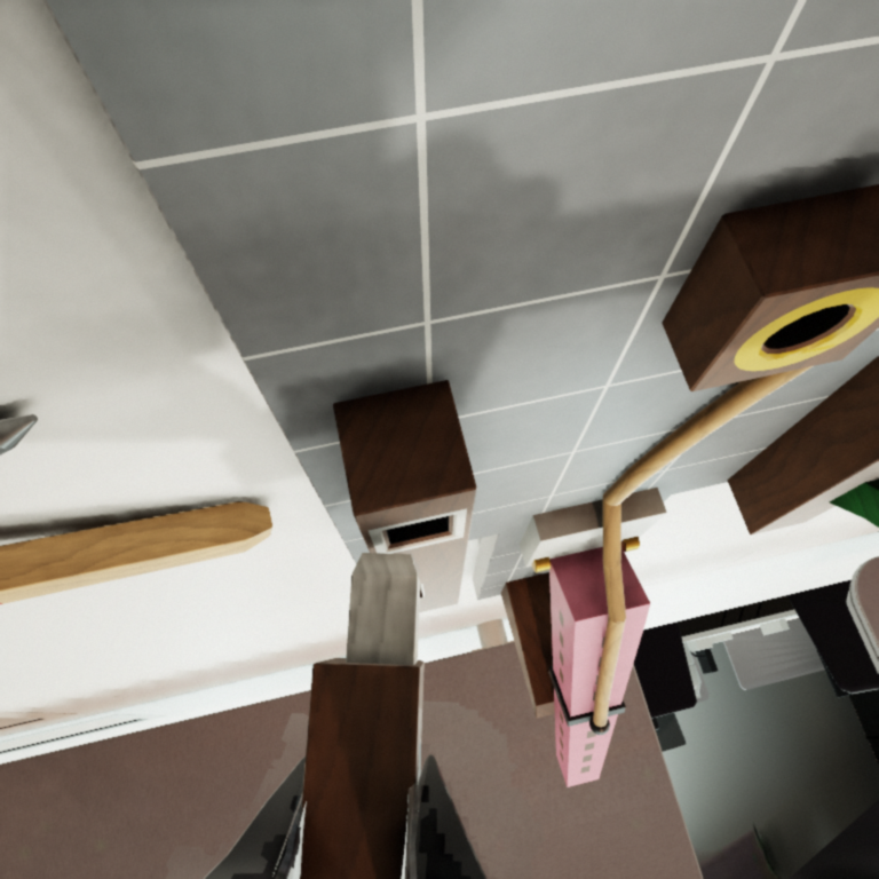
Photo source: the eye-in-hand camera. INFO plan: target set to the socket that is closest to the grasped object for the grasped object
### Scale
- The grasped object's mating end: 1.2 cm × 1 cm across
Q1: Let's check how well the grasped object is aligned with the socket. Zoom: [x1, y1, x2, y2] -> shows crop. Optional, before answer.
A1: [240, 430, 640, 830]
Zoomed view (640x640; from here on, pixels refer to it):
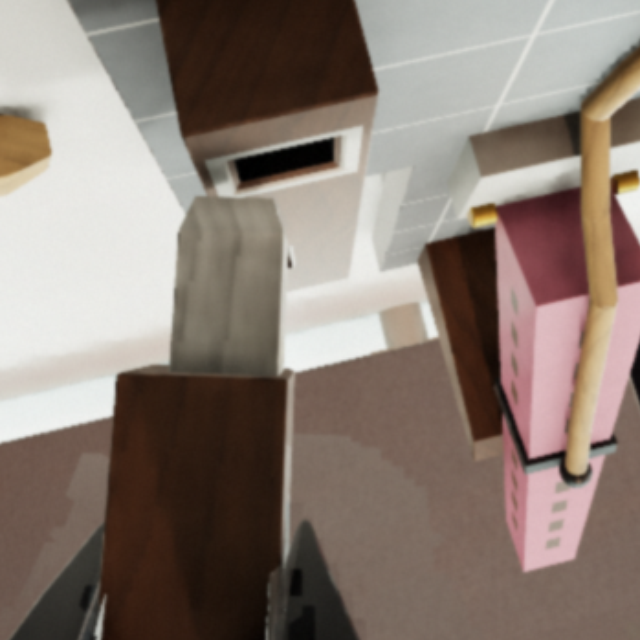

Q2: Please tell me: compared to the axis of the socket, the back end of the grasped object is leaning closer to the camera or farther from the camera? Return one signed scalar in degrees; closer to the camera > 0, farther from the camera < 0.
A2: -7

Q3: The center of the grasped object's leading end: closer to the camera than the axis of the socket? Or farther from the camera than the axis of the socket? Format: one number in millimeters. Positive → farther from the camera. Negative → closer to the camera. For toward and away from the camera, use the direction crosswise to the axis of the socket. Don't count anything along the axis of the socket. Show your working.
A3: Leading end at [238, 202], socket at [287, 166]
Gap along the axis ≈ 3.3 mm
Pushed straight in, it lands at [231, 171]
Its miss has a component of 7.2 px closer to the camera
Scale that way ≈ 2.48 px/mm
Offset = 7.2 / 2.48 = 2.9 mm
Answer: -2.9

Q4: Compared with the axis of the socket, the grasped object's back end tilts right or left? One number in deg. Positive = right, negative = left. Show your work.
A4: Leading end at [238, 202]
30 mm back along its center line: [220, 531]
If it were straight, that would be at [303, 526]
The difference has a component of 84.5 px left
At about 11.12 px/mm, that's 84.5 / 11.12 = 7.6 mm
Its back end leans asin(7.6 / 30) = 15° that way, so its leading end points right
Answer: -15

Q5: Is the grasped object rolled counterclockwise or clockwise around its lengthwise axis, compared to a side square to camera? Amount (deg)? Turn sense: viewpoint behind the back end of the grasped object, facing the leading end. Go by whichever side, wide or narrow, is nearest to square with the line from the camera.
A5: Counterclockwise, 5°

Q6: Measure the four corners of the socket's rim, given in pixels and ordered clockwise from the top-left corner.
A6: [228, 161], [341, 136], [339, 170], [238, 193]

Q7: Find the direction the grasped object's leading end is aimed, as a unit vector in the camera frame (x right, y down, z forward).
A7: [0.03, -0.96, 0.28]

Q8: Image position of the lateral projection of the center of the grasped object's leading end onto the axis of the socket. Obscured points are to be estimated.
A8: [293, 196]
